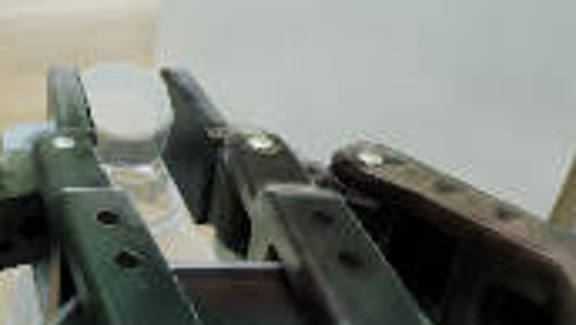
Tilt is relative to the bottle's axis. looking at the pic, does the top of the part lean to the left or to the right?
right
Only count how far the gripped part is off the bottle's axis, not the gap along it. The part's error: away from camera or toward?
Toward the camera.
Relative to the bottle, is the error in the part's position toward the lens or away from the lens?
Toward the lens
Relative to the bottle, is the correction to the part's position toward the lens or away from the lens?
Away from the lens
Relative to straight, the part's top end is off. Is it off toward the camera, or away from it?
toward
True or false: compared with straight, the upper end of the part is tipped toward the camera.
True
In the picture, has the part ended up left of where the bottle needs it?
Yes
